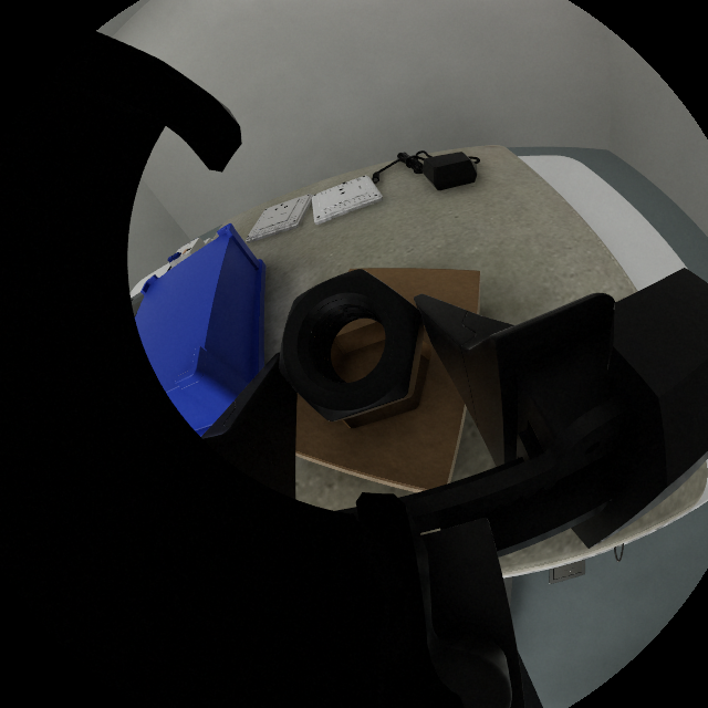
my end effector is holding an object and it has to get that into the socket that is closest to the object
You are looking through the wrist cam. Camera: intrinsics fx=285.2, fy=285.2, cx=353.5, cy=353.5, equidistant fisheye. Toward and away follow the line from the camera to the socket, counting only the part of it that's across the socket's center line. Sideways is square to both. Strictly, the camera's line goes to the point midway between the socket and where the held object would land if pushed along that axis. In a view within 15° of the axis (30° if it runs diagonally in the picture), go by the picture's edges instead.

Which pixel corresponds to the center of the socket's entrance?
(371, 368)
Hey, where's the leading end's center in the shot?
(363, 352)
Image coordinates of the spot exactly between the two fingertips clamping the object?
(347, 335)
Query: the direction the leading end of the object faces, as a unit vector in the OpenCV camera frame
[0.29, 0.15, 0.95]
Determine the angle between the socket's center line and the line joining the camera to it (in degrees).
33.5°
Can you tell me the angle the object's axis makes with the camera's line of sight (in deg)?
17.3°
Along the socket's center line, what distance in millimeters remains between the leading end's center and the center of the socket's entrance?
13.5 mm
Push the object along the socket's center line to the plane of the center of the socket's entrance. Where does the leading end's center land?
(371, 366)
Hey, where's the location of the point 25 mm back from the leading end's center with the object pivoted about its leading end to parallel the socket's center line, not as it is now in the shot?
(344, 320)
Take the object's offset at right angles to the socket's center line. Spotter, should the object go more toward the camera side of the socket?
Yes
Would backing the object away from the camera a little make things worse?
Yes
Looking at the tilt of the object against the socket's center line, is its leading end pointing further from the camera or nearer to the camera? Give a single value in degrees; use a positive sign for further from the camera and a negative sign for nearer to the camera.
22.0
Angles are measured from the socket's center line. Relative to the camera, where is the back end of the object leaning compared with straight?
Toward the camera
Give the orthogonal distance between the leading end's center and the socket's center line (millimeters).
1.1 mm
